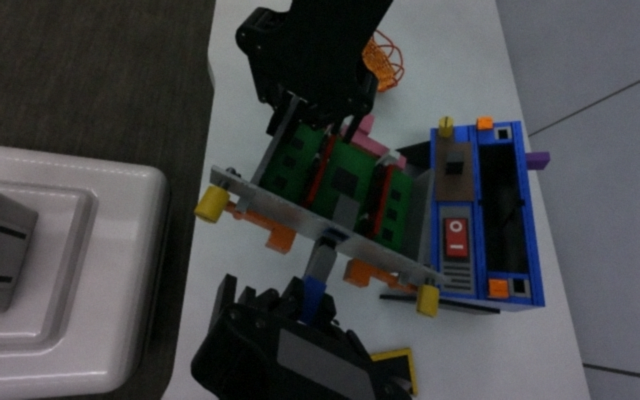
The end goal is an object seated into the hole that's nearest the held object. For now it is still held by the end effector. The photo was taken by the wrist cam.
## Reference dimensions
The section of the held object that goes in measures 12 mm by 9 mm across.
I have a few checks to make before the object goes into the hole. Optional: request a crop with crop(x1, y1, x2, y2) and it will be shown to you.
crop(270, 200, 390, 320)
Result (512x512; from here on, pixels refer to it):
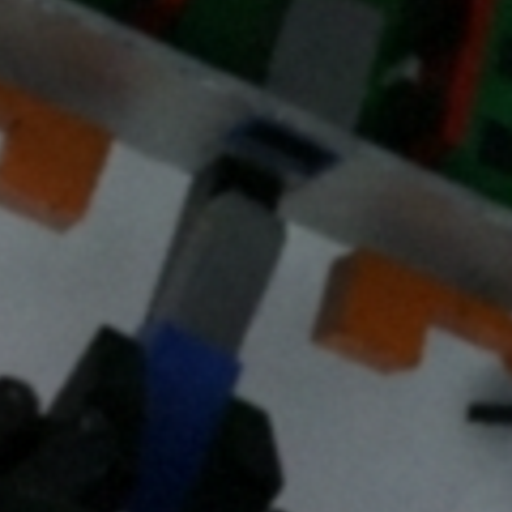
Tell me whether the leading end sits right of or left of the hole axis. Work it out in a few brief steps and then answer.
Leading end at (251, 208), hole at (283, 148)
Gap along the axis ≈ 12.2 mm
Pushed straight in, it lands at (273, 139)
Its miss has a component of 12.3 px left
Scale that way ≈ 6.18 px/mm
Offset = 12.3 / 6.18 = 2.0 mm
Answer: Left
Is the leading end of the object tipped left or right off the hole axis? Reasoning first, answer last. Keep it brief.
Leading end at (251, 208)
30 mm back along its center line: (170, 387)
If it were straight, that would be at (192, 394)
The difference has a component of 23.2 px left
At about 6.87 px/mm, that's 23.2 / 6.87 = 3.4 mm
Its rear end leans asin(3.4 / 30) = 7° that way, so its leading end points right
Answer: Right
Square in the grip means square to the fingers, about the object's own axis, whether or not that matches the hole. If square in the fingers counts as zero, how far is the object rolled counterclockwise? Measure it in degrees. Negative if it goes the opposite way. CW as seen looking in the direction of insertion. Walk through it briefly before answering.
Across its leading end, its midline runs from (222, 191) to (280, 225)
Square in the fingers, that would run from (222, 191) to (281, 225)
So it's rolled about 2° clockwise
Answer: -2
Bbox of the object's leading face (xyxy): [213, 187, 291, 228]
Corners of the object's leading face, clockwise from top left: (213, 194), (232, 187), (291, 222), (270, 228)
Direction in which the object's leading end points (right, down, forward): [0.41, -0.80, 0.43]
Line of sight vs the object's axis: 72 degrees
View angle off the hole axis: 66 degrees
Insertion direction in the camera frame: [0.30, -0.82, 0.48]
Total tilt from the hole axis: 7 degrees
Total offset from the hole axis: 2.9 mm
